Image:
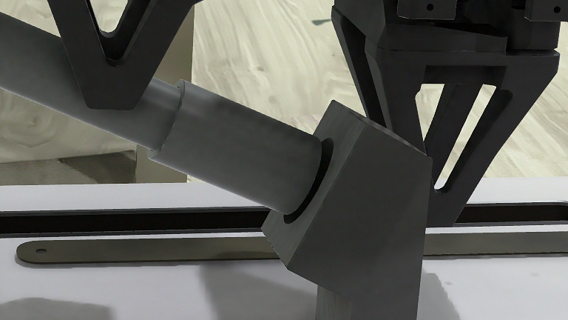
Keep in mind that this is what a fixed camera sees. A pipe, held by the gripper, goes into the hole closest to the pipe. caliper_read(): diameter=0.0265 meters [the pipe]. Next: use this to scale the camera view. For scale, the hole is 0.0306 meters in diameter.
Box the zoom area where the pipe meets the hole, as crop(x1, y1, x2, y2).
crop(130, 0, 420, 290)
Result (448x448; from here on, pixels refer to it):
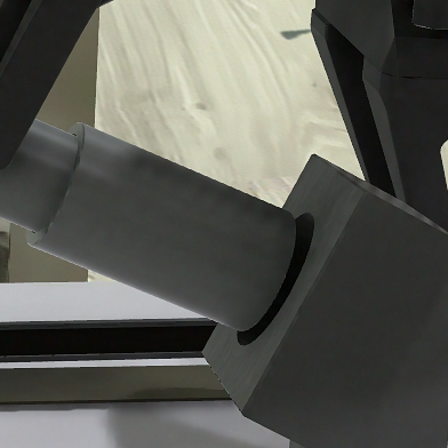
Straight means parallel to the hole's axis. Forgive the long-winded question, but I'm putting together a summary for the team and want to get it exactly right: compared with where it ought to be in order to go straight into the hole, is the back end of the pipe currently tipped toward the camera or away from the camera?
Toward
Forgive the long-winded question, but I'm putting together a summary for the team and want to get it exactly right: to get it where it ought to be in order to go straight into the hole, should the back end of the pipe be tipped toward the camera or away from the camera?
Away
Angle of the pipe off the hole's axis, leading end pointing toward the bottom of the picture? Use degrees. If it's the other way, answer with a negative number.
-4.9
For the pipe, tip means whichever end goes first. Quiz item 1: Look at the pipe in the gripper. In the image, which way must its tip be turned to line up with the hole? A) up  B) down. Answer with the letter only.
B
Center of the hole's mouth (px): [275, 278]
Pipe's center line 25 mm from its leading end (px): [156, 226]
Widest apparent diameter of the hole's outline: 150 px
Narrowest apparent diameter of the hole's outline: 39 px
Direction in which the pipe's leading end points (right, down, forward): [0.88, 0.37, 0.31]
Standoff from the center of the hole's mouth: 2.6 mm
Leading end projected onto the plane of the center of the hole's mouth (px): [275, 277]
